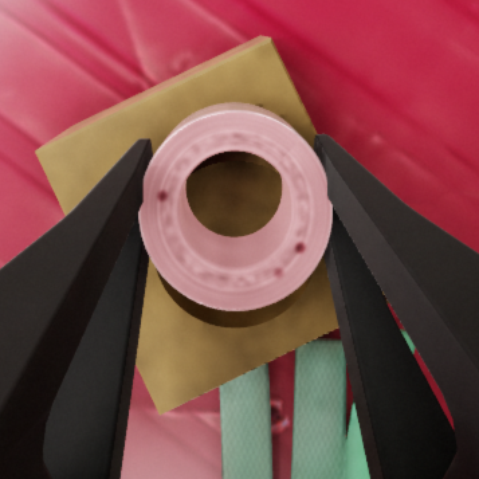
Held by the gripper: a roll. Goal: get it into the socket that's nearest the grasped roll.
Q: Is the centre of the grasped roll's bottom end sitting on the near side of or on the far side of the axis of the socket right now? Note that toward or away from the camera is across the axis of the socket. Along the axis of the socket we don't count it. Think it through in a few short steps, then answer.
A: Leading end at [233, 186], socket at [235, 244]
Gap along the axis ≈ 2.9 mm
Pushed straight in, it lands at [233, 182]
Its miss has a component of 62.1 px to the near side
Scale that way ≈ 3.93 px/mm
Offset = 62.1 / 3.93 = 15.8 mm
=> near side

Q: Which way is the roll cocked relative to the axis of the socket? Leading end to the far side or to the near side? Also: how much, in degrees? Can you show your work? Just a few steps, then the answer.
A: If it were straight, the roll would be seen about 20° from end-on
It's seen about 16° from end-on
Its rear end leans 20 - 16 = 4° to the near side, so its leading end points to the far side
=> far side, 4 deg

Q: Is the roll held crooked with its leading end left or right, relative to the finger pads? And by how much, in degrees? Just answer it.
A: 0 deg

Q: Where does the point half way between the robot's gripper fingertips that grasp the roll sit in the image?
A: [233, 155]

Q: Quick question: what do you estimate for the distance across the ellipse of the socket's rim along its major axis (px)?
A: 167 px

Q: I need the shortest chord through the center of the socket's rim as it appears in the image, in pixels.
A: 165 px
